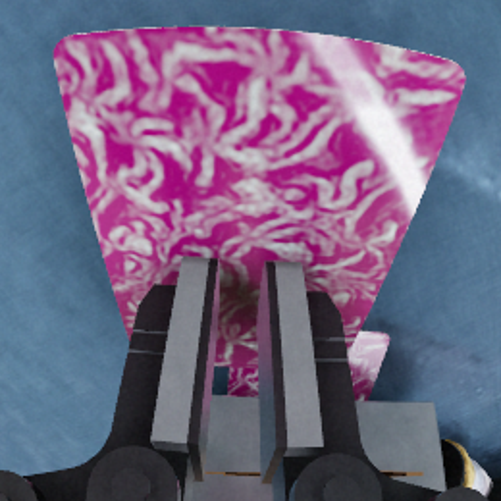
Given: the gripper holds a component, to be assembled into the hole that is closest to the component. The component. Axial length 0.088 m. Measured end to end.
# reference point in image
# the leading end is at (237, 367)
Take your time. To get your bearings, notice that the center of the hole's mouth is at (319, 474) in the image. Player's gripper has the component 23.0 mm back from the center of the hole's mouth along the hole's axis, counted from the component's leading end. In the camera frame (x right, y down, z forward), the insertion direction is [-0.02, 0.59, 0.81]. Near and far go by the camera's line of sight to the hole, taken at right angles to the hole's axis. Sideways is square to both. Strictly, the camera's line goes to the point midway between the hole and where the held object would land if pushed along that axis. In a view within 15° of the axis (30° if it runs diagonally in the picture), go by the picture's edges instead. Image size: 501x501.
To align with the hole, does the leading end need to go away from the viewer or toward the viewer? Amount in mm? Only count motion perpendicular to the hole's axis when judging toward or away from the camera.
14 mm toward

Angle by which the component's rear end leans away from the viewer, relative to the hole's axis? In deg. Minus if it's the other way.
0

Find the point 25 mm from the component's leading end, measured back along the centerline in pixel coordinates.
(241, 316)

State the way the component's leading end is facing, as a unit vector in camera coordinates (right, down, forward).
[-0.03, 0.58, 0.81]

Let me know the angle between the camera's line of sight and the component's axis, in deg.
28

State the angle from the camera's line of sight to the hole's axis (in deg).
19

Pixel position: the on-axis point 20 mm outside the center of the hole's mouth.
(335, 456)

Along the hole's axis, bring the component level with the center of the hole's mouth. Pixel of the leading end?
(234, 401)

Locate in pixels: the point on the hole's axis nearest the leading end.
(338, 453)

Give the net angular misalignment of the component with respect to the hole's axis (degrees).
1
